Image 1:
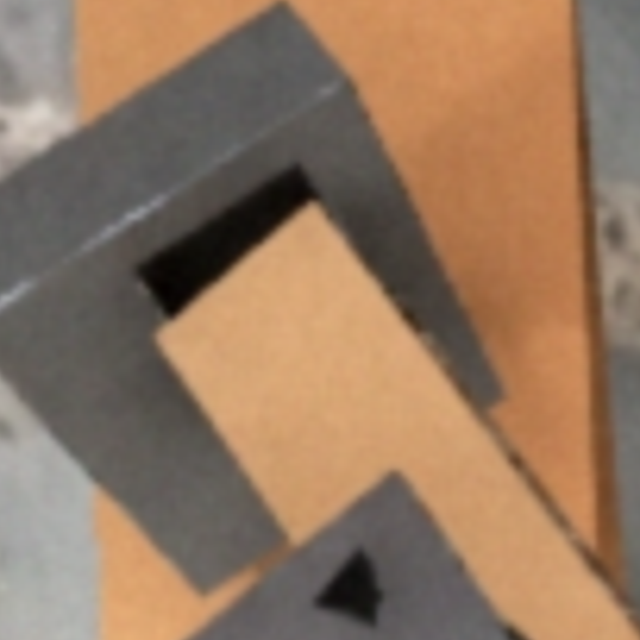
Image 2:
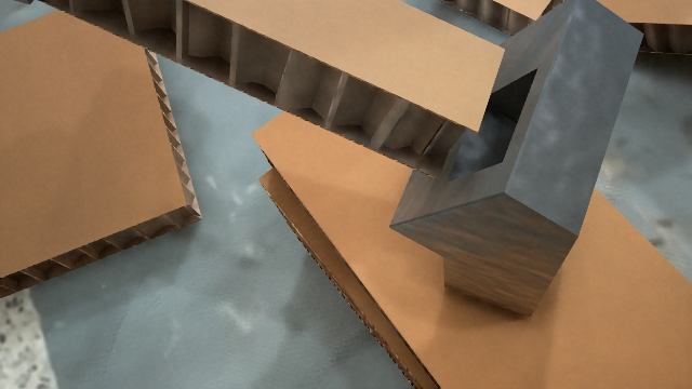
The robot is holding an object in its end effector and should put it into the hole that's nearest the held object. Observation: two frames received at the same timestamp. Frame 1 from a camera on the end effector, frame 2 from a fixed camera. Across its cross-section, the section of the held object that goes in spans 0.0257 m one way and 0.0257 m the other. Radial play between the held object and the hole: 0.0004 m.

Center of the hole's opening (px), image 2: (489, 128)
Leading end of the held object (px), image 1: (283, 314)

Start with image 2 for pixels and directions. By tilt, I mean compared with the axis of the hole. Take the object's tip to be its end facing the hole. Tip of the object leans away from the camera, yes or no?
No

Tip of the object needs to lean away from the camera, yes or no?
Yes
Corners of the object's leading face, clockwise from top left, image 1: (153, 335), (313, 199), (400, 295), (256, 416)

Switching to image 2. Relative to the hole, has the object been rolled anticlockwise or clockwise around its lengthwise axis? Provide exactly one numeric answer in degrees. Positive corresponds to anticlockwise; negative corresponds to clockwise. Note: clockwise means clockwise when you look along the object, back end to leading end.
10

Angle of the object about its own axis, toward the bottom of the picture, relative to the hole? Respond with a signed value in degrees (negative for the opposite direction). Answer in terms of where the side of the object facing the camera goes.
-10
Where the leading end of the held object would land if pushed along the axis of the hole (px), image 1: (266, 289)
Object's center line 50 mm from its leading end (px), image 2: (287, 33)
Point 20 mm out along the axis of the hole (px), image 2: (424, 88)
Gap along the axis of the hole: 5.8 mm
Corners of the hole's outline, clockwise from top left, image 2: (479, 100), (538, 67), (502, 162), (445, 183)
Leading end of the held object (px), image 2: (470, 116)
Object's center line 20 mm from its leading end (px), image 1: (361, 424)

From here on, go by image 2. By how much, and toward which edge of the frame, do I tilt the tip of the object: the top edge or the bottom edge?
7° toward the bottom edge

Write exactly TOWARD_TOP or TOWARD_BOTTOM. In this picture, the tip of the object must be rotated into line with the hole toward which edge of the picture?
TOWARD_BOTTOM
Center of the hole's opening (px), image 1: (265, 287)
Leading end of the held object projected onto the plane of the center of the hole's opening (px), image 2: (489, 128)
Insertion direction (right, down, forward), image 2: [0.85, 0.47, 0.23]

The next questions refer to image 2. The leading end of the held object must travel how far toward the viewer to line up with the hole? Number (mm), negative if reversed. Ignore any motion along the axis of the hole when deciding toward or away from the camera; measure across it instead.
0.3
